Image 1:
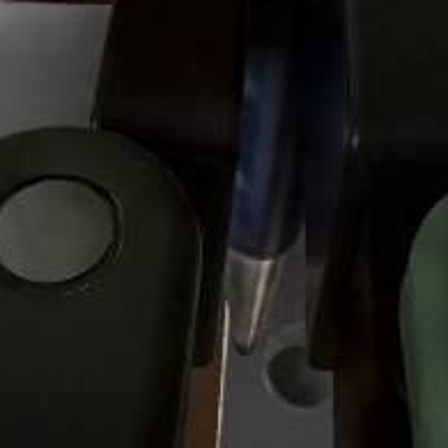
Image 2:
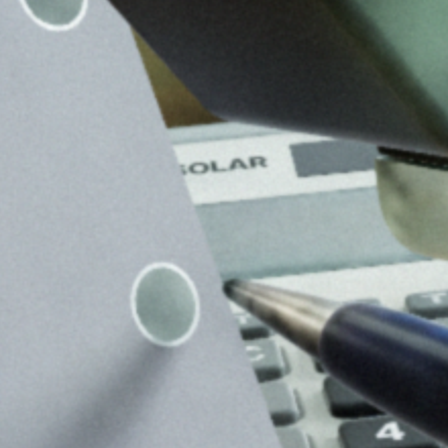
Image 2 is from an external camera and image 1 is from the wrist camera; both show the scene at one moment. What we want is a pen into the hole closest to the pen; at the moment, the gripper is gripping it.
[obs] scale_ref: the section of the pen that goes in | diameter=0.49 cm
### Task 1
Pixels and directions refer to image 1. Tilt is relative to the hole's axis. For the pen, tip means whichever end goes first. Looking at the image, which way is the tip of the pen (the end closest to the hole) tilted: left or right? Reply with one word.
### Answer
left

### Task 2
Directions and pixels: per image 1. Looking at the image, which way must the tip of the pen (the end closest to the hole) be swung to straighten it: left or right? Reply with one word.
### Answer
right

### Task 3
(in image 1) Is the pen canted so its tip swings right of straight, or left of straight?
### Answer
Left

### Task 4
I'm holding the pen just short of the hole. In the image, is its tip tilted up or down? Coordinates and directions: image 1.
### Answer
Down

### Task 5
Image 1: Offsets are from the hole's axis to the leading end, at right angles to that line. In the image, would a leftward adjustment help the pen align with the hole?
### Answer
No

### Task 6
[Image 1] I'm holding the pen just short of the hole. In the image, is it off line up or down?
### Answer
up

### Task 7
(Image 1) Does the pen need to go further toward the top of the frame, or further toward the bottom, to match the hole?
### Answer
Further toward the bottom
